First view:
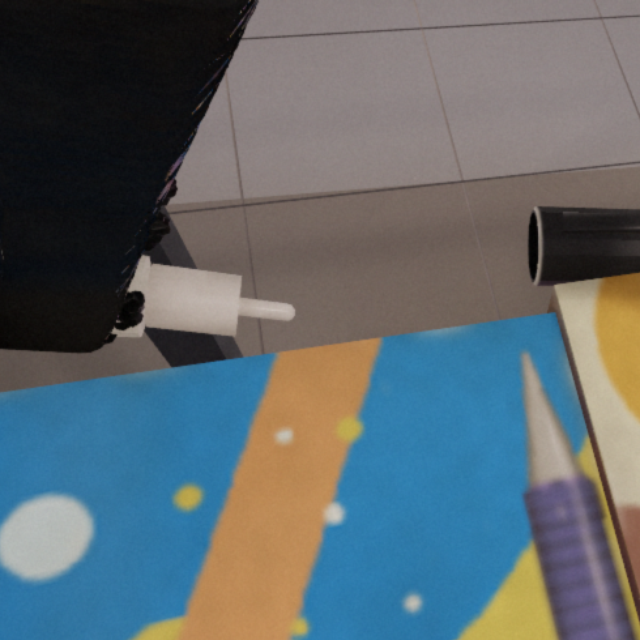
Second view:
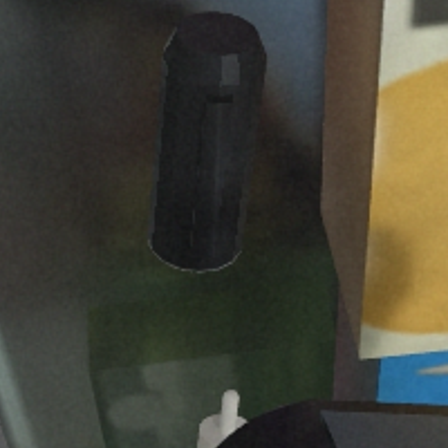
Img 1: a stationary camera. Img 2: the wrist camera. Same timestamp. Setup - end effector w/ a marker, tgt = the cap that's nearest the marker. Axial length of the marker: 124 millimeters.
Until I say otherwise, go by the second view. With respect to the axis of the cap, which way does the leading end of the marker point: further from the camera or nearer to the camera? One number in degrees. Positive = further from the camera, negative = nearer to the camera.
14
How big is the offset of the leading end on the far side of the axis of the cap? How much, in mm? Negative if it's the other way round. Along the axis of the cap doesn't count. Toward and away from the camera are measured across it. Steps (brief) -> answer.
The second view: leading end at (231, 391), cap at (195, 241)
The first view: leading end at (295, 313), cap at (533, 246)
Let g be the gap along the axis, d the offset away from the second view's camera, and s the offset to the right in the second view
s ≈ 6.7 mm
In the second view it looks 19.2 mm out along the axis: 0.74 g - 0.67 d + 0.03 s = 19.2
In the first view it looks 29.7 mm out along the axis: 0.99 g + 0.11 d - 0.1 s = 29.7
Solving: g = 30.1 mm, d = 4.9 mm
Answer: 4.9
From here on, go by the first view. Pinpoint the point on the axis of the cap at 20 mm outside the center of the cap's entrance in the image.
(377, 245)
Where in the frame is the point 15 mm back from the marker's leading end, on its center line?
(160, 296)
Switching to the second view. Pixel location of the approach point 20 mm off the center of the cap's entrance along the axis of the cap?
(181, 362)
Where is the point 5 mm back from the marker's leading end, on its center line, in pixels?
(228, 421)
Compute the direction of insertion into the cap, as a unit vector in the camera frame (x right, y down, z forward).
[0.06, -0.72, -0.69]
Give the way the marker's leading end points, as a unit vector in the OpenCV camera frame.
[0.07, -0.87, -0.49]
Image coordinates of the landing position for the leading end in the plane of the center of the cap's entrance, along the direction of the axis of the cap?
(260, 218)
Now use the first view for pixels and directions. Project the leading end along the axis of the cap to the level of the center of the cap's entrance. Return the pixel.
(533, 311)
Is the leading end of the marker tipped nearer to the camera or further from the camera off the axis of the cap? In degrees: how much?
Further, 12°
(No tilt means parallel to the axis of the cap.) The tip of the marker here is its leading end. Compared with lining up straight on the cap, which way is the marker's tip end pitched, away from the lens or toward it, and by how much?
Away from the lens, 12°
